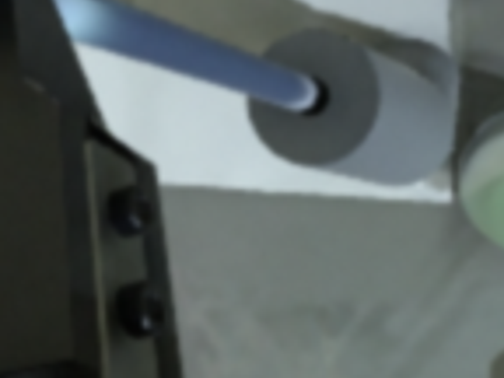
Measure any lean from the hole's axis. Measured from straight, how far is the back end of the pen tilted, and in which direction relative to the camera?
5°, toward the camera
